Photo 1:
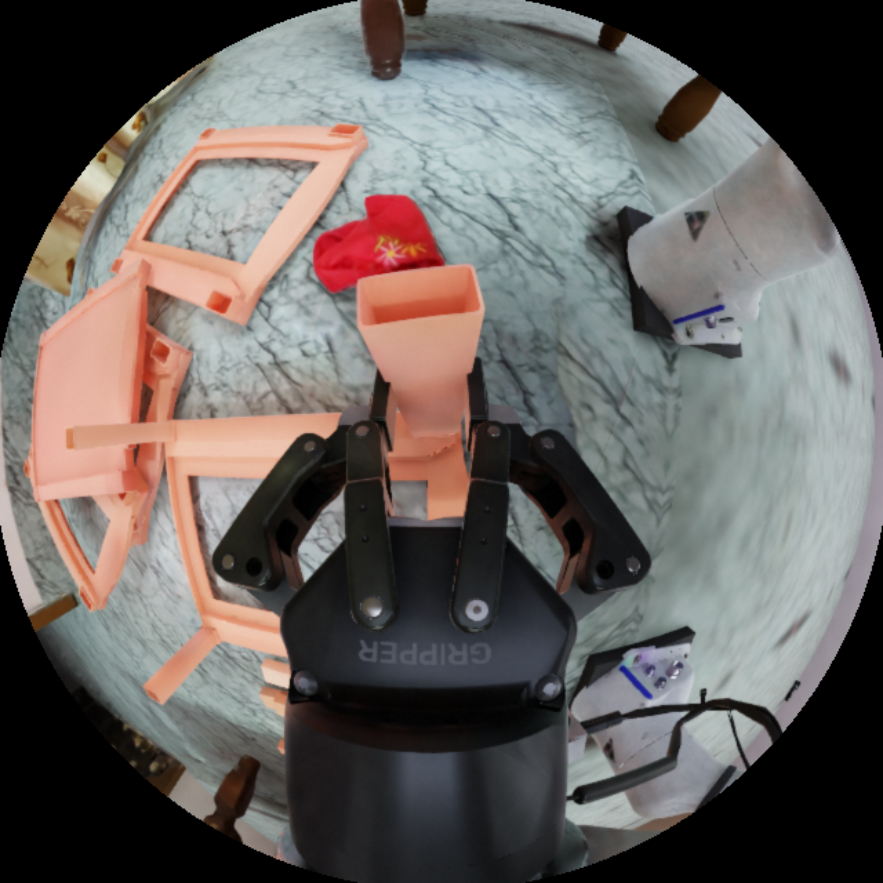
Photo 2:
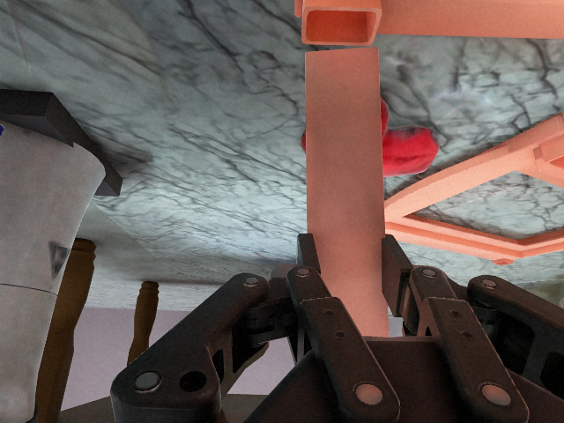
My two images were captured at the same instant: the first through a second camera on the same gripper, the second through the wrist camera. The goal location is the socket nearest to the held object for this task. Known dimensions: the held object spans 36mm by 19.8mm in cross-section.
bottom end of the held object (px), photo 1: [434, 423]
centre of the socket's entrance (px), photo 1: [434, 423]
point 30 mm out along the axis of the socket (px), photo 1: [434, 423]
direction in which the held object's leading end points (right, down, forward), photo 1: [0.01, 0.18, 0.98]
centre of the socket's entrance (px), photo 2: [339, 27]
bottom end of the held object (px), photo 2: [340, 60]
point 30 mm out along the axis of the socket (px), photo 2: [341, 71]
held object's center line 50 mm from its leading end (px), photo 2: [342, 154]
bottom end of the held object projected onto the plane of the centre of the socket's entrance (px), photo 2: [339, 27]
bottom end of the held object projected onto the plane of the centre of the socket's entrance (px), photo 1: [434, 422]

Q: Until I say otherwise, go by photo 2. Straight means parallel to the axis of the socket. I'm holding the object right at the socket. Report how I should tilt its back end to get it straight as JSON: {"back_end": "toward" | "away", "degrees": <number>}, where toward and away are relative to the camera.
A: {"back_end": "toward", "degrees": 15}

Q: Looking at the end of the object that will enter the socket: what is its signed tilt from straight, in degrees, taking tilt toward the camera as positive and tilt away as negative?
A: 15°

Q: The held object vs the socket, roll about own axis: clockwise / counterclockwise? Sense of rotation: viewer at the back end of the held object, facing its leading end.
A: counterclockwise

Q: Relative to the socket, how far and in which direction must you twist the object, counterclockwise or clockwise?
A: Twist it 7° clockwise.

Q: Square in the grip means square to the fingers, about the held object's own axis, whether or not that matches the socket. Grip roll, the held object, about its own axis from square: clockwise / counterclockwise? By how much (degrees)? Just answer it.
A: counterclockwise, 8 degrees

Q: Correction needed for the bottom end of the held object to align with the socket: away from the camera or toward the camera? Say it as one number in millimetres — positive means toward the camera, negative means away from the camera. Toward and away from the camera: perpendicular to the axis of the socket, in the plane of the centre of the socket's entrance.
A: +0.3
